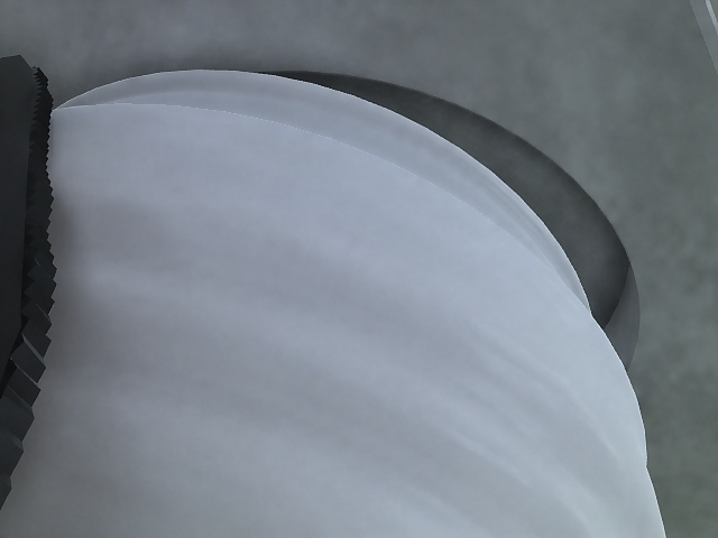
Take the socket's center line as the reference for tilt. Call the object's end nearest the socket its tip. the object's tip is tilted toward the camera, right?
no

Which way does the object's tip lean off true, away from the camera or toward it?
Away

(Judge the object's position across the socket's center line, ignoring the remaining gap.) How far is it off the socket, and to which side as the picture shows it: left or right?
4.5 mm to the left

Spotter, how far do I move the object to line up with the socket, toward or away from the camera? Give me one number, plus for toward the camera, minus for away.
-10.2 mm

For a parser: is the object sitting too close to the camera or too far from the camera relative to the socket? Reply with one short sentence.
It is too close to the camera.

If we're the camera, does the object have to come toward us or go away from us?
away from us

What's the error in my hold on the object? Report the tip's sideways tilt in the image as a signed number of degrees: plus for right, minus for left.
3°

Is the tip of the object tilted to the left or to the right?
The tip is tilted to the right.

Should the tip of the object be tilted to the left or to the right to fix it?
The tip should be tilted to the left.
